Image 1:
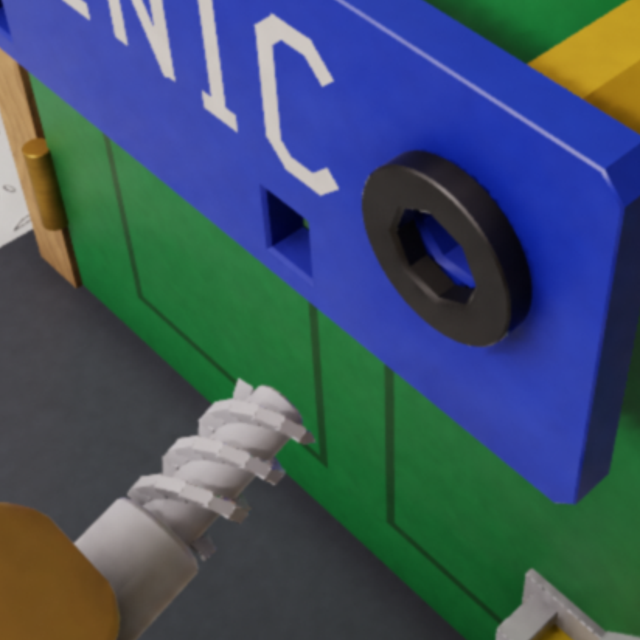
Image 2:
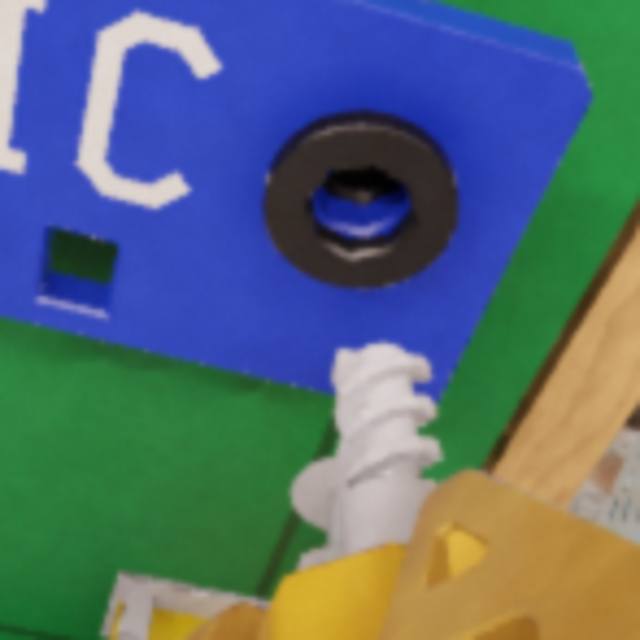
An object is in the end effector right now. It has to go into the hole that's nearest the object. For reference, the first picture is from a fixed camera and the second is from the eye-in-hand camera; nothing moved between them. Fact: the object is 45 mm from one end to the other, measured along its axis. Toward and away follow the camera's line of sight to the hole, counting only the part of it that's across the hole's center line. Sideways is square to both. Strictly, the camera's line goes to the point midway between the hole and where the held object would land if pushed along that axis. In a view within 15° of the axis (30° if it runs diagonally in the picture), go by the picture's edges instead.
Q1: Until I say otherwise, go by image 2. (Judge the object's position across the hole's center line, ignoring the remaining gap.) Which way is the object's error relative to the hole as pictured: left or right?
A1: Right

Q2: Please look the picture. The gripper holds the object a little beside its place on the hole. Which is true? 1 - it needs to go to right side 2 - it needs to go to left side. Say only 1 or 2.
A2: 2

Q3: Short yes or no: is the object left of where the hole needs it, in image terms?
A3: No

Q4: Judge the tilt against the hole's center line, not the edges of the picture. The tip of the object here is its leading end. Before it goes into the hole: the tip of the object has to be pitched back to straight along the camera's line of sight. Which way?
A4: Away from the lens

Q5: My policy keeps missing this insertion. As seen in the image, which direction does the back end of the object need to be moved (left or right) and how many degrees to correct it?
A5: Left, 4 degrees

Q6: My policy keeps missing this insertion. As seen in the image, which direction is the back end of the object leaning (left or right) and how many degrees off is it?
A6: Right, 4 degrees

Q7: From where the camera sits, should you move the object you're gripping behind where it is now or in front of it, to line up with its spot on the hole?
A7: In front

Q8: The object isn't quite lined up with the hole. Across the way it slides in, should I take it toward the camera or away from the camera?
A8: toward

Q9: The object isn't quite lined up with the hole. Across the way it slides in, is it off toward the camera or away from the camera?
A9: away
